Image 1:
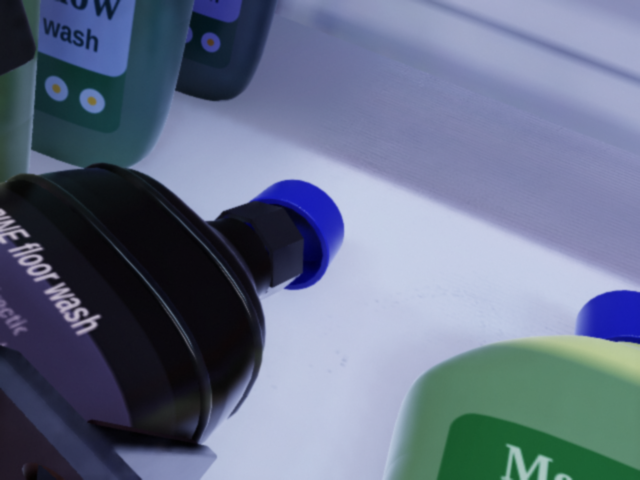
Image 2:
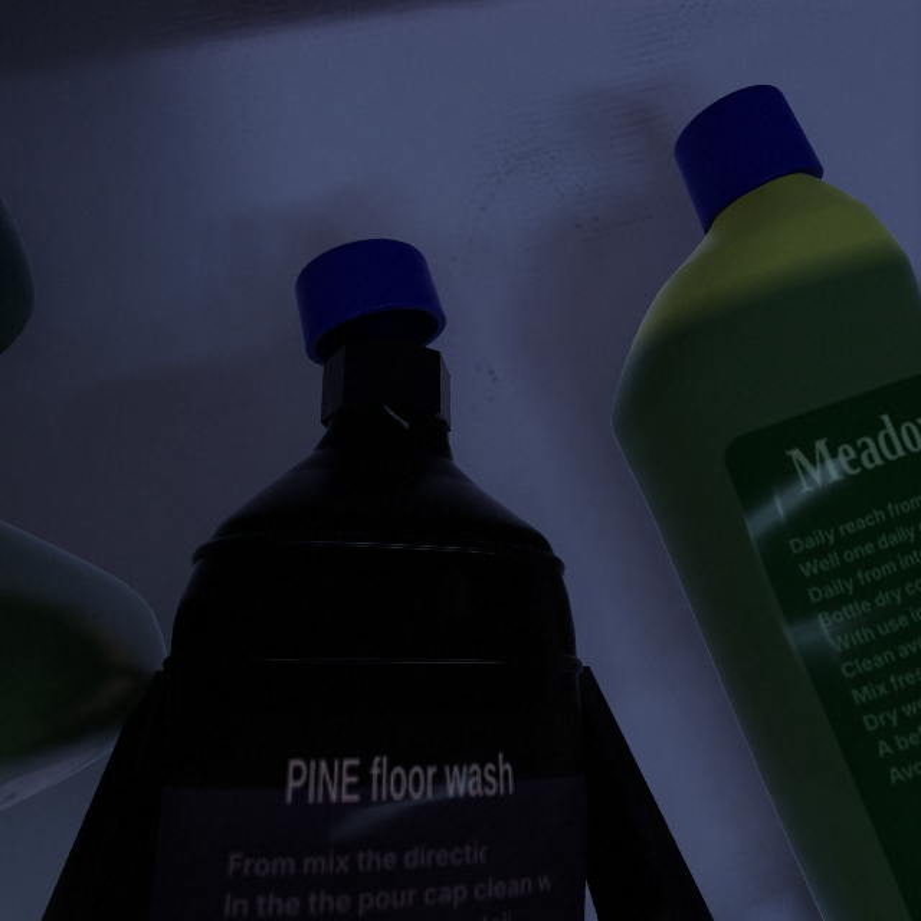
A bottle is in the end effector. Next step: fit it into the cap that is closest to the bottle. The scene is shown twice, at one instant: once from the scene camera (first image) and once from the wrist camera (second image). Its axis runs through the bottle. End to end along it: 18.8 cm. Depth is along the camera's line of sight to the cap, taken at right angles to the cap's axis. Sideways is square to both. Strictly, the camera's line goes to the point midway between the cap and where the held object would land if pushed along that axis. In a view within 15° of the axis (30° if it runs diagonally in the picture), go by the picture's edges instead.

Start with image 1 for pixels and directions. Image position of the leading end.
(268, 245)
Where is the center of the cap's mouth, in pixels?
(279, 245)
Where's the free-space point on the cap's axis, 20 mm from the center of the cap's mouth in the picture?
(249, 278)
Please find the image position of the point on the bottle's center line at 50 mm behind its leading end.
(133, 300)
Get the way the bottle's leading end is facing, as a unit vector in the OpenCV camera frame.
[0.59, -0.26, 0.77]
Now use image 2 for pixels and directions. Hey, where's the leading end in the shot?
(387, 368)
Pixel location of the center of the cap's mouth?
(377, 339)
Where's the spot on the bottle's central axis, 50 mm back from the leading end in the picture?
(382, 601)
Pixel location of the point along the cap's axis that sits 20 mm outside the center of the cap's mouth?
(399, 421)
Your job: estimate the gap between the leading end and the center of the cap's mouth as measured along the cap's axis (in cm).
0.95 cm
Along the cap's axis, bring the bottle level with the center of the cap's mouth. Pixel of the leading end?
(377, 329)
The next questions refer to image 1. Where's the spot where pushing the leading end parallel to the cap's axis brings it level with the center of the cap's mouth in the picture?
(282, 230)
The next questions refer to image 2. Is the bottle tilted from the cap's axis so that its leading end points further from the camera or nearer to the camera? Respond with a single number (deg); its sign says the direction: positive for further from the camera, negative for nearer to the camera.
9
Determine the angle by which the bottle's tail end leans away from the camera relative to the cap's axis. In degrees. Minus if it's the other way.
-9
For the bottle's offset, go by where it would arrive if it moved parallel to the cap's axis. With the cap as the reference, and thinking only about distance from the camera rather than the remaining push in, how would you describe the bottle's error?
Closer to the camera than the target
